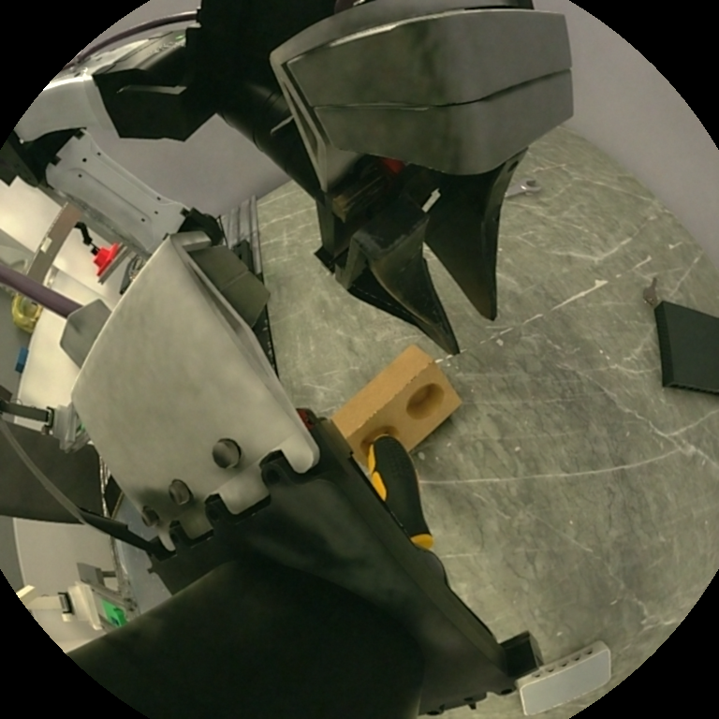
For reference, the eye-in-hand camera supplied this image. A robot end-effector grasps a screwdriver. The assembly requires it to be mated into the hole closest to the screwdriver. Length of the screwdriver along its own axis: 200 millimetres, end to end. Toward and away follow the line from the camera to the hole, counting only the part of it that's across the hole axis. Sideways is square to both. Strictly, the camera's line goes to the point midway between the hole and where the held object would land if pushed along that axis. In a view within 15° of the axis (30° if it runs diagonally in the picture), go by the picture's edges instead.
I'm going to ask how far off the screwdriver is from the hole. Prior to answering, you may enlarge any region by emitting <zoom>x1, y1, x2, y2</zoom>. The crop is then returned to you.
<zoom>310, 400, 490, 580</zoom>
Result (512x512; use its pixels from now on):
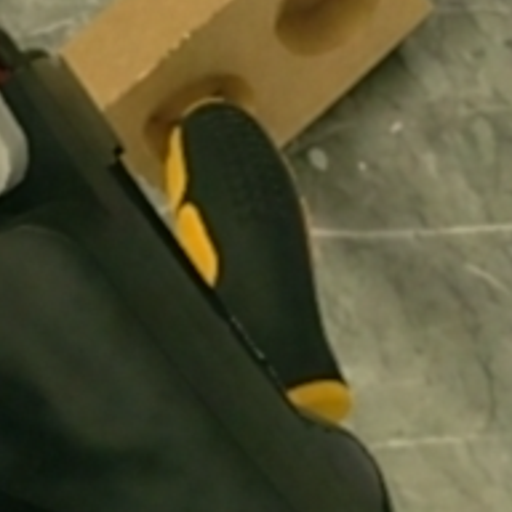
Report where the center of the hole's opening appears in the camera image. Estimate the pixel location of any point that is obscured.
(200, 120)
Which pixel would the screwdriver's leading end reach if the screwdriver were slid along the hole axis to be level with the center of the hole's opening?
(203, 113)
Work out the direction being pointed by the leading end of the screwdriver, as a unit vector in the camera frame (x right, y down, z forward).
[-0.14, -0.39, 0.91]
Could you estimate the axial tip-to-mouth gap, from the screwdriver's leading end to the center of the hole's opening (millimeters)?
3.1 mm
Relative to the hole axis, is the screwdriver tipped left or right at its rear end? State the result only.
Left
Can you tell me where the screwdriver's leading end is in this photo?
(208, 119)
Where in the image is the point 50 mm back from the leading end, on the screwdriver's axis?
(250, 246)
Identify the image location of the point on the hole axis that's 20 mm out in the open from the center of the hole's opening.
(229, 164)
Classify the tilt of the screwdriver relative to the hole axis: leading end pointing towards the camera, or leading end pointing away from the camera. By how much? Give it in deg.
Away, 6 degrees
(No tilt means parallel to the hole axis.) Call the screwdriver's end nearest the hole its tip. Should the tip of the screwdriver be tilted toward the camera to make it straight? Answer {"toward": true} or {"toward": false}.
{"toward": true}
